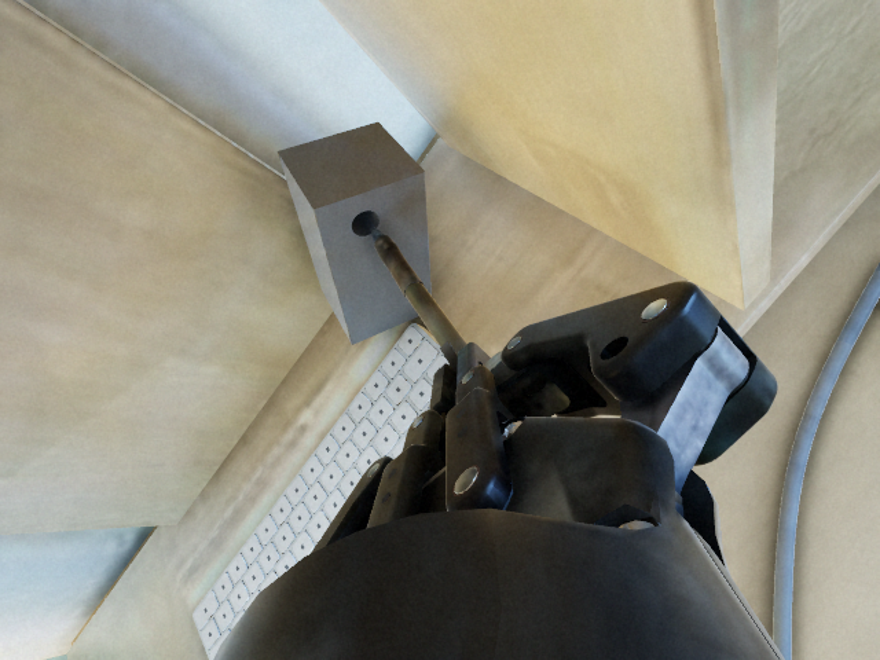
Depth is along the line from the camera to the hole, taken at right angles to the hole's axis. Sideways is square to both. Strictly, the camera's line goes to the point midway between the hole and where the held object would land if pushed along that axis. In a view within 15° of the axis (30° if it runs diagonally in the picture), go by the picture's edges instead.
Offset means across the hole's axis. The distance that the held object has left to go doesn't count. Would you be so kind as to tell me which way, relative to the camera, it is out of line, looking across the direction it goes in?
Away from the camera
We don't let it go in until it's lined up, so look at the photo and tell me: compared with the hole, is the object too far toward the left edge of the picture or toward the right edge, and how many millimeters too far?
Toward the right edge, 1.6 mm
